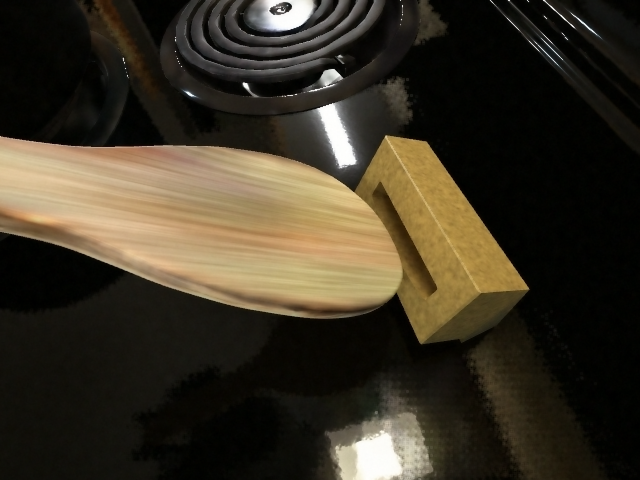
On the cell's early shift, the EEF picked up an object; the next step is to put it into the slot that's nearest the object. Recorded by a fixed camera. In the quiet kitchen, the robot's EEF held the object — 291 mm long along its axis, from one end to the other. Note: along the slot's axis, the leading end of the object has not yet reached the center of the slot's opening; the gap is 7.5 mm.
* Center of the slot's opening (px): (398, 238)
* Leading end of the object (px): (390, 245)
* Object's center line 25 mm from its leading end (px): (334, 235)
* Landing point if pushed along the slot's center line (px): (407, 245)
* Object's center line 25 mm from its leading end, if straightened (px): (327, 245)
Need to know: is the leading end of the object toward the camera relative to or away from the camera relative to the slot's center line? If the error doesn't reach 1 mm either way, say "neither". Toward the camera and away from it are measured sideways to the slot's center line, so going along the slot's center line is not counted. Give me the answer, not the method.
Toward
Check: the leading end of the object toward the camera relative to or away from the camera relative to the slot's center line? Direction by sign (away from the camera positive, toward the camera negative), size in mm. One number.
-4.9
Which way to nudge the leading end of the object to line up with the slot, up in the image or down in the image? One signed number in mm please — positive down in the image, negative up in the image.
-2.6
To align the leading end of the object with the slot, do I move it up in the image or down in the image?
Up
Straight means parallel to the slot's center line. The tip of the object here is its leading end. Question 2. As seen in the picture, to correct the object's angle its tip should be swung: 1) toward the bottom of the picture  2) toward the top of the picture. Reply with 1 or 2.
2
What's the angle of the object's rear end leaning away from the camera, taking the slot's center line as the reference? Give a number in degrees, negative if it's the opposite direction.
-9
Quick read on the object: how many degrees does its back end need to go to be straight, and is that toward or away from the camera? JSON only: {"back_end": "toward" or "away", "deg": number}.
{"back_end": "away", "deg": 9}
